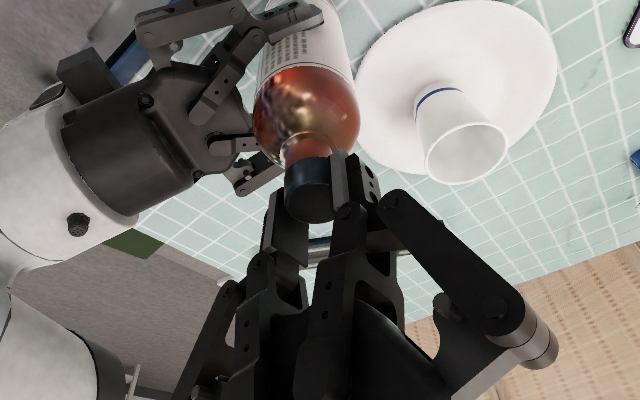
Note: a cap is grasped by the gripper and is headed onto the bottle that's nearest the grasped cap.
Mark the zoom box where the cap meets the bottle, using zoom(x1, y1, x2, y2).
zoom(260, 110, 360, 210)
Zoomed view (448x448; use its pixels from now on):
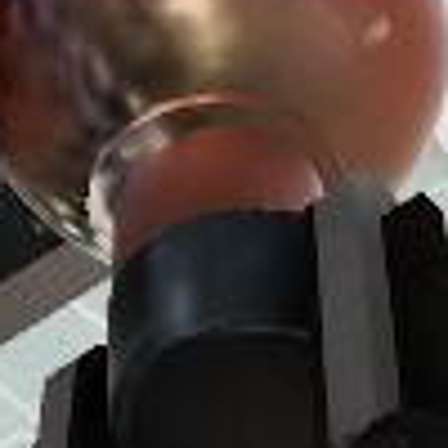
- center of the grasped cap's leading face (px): [248, 313]
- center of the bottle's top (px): [223, 293]
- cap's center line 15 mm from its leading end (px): [256, 415]
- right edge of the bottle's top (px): [335, 286]
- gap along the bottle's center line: 6.5 mm
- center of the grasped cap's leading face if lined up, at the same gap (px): [226, 333]
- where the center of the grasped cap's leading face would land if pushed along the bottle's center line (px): [245, 272]
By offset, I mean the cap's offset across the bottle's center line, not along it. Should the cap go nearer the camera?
No
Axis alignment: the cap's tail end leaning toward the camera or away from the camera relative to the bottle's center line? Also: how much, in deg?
away, 0.1°
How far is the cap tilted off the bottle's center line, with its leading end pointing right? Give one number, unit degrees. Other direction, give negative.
-0.5
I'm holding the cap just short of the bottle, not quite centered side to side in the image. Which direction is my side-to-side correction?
Leftward.
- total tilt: 0.5°
